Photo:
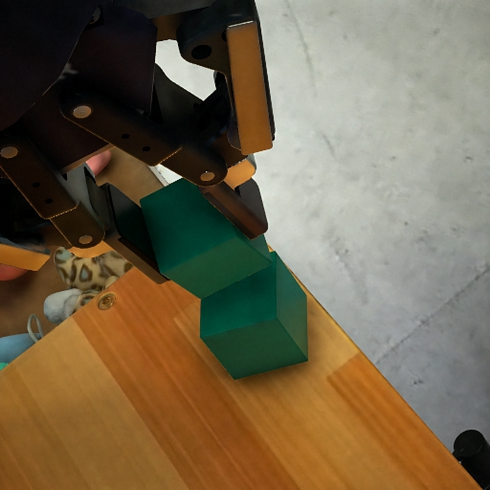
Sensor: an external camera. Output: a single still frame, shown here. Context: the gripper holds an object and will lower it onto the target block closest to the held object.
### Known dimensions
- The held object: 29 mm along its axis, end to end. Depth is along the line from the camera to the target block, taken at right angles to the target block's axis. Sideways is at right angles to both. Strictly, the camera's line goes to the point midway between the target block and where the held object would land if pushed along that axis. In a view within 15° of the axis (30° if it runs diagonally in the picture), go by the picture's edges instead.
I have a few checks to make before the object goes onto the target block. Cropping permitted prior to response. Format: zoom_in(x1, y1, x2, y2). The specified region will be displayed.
zoom_in(90, 140, 330, 380)
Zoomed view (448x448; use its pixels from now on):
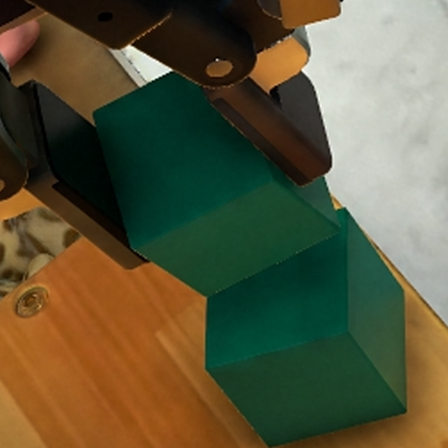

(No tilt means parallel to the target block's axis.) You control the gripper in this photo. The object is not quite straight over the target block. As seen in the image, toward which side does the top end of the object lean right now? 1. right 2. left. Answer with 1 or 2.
2

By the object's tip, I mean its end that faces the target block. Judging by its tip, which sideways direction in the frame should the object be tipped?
Left

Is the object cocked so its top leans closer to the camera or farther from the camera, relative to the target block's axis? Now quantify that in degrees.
Closer, 13°

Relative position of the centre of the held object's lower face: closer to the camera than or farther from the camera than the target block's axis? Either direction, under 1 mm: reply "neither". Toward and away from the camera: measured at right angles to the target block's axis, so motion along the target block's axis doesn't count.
Farther

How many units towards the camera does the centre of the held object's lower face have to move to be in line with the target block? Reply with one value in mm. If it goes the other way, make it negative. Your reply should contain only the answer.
2.2

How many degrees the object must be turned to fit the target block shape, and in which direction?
10° clockwise

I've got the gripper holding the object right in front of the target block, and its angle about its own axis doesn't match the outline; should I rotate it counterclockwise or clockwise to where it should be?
Rotate it 10° clockwise.

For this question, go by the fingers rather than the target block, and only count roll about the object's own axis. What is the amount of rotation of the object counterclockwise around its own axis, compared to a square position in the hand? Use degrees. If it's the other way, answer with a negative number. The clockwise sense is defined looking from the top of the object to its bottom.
1

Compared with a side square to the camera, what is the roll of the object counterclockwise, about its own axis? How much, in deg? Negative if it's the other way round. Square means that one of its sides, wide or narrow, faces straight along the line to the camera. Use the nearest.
-32

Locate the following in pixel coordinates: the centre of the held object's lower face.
(252, 198)

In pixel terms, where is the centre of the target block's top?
(274, 286)

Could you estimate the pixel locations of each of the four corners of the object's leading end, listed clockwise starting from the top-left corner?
(165, 165), (299, 97), (343, 232), (205, 299)

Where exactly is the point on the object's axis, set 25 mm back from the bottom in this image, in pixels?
(190, 152)

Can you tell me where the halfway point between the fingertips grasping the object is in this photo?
(223, 175)

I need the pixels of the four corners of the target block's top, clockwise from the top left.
(205, 243), (346, 204), (347, 331), (202, 370)

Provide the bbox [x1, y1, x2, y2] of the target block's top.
[202, 204, 347, 370]

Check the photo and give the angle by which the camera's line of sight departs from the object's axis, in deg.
33°

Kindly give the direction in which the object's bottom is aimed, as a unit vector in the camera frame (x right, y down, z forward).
[0.43, 0.32, 0.84]

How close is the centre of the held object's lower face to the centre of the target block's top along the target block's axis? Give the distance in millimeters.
20.0 mm

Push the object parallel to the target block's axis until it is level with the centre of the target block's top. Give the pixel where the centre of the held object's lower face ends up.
(297, 259)
